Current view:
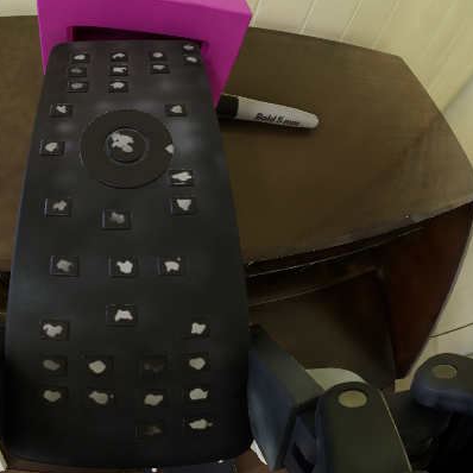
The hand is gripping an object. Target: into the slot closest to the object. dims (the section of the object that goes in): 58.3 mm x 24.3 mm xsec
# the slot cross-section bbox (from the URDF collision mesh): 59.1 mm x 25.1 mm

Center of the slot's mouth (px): [135, 55]
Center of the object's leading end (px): [125, 60]
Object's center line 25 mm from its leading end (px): [126, 106]
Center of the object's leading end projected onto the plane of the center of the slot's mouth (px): [126, 53]
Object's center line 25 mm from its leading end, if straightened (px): [120, 103]

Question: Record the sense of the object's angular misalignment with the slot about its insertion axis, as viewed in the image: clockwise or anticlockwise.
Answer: anticlockwise

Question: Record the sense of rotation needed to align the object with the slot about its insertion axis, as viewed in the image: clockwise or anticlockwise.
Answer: clockwise

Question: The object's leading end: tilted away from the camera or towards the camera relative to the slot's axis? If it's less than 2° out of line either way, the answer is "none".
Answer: Towards

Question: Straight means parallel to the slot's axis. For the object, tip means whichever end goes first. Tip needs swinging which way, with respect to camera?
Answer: Away from the camera.

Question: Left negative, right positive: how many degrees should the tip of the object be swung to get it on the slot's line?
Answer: 5°

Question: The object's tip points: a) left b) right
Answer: a
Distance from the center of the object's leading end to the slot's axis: 4.2 mm
